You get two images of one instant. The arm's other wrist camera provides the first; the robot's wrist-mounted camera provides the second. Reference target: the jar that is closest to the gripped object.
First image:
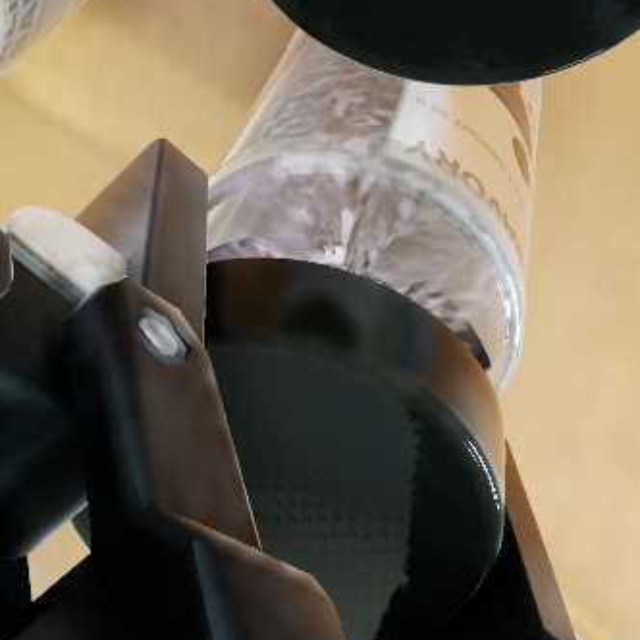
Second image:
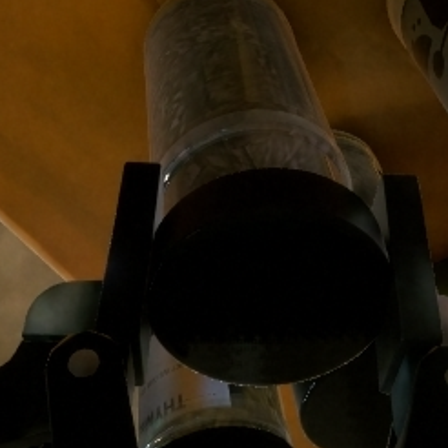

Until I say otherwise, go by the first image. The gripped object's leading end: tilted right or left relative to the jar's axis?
Left
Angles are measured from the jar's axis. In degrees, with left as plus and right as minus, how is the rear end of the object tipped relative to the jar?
-4.0°
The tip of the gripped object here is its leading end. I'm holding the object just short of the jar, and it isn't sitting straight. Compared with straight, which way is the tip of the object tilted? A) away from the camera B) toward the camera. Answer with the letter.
B
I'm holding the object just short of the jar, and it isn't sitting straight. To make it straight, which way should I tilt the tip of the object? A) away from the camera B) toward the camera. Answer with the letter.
A
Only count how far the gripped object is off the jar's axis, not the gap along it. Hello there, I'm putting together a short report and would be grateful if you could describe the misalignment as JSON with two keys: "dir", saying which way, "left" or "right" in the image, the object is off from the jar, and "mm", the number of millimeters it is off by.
{"dir": "left", "mm": 1.0}
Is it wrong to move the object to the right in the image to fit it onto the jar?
No
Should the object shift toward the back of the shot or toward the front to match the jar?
Toward the front
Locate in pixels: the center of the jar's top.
(333,322)
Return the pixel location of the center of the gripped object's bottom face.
(287,428)
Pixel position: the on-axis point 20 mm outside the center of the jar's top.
(298,429)
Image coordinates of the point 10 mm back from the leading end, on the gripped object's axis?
(271,497)
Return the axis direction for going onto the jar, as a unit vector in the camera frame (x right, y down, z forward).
[0.27, -0.49, 0.83]
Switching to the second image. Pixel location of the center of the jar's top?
(254,210)
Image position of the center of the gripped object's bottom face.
(267,261)
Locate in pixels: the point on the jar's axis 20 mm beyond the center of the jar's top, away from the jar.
(269,277)
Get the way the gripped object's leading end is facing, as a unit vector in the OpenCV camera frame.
[-0.08, -0.55, 0.83]
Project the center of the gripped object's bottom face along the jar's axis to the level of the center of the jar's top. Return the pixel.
(254,202)
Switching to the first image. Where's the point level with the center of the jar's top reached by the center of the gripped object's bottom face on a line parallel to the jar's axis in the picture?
(320,333)
